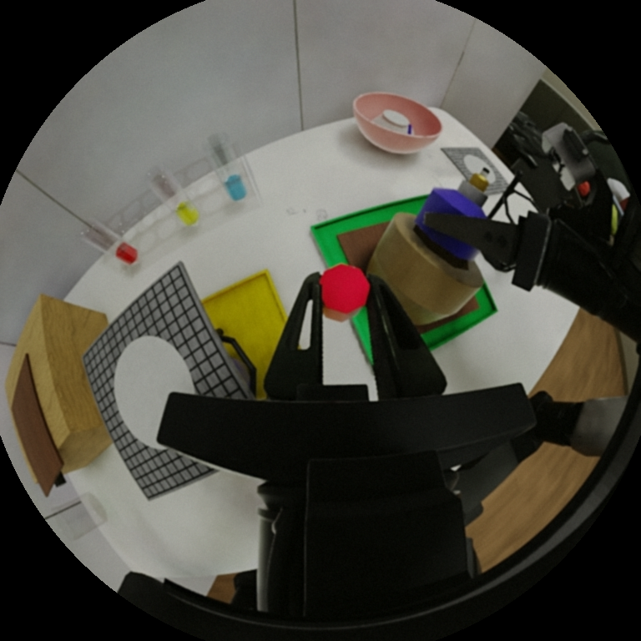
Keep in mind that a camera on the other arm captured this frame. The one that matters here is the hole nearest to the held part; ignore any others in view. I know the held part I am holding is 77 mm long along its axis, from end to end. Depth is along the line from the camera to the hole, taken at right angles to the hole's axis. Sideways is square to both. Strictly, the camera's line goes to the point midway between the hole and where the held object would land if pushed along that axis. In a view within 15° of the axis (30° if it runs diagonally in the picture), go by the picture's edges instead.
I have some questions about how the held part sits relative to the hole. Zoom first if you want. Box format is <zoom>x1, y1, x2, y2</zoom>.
<zoom>380, 170, 530, 320</zoom>
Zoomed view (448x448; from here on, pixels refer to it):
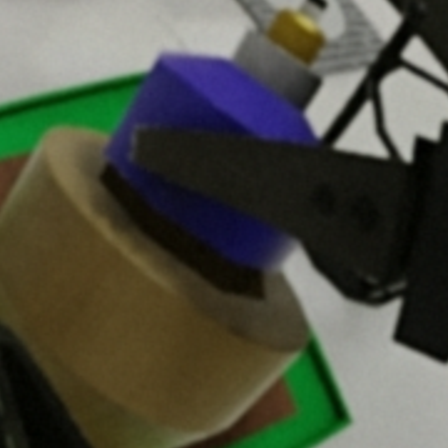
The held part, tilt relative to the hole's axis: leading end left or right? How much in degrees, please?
2° right
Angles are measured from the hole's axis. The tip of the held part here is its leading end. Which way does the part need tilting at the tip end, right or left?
Left
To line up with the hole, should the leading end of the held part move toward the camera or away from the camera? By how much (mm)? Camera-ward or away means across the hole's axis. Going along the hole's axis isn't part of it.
Hard to tell from this view: somewhere between 1.0 mm toward and 12.0 mm away. I'd look again from closer, or from another side.
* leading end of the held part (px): (194, 199)
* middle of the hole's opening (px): (187, 225)
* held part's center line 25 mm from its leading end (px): (235, 135)
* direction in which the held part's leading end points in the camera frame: [-0.28, 0.61, 0.74]
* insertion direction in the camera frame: [-0.30, 0.58, 0.75]
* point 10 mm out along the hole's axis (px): (203, 202)
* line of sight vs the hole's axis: 73°
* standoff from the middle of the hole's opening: 10.6 mm
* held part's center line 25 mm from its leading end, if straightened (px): (237, 137)
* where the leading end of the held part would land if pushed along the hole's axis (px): (176, 224)
